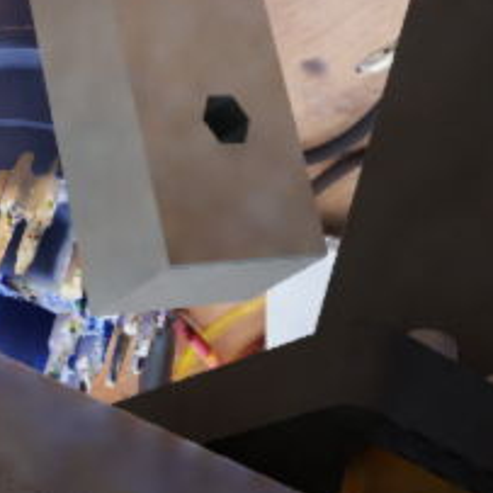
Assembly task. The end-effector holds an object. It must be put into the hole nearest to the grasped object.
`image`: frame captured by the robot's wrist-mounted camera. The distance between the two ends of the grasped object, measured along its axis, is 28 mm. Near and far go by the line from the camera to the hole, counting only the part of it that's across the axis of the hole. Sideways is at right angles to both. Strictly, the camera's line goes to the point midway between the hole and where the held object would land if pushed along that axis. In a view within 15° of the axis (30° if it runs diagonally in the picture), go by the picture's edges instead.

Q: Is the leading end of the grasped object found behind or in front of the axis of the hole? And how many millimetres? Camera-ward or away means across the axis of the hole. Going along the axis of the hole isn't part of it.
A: Behind, 3 mm
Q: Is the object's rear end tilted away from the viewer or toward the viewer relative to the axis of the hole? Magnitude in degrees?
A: 0°
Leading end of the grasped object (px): (357, 71)
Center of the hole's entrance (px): (226, 119)
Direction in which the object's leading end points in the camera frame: [-0.68, 0.35, 0.64]
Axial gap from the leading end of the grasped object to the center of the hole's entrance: 21 mm
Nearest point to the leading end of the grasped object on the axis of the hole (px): (319, 52)
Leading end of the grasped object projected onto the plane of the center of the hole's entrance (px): (263, 136)
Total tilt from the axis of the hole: 5°
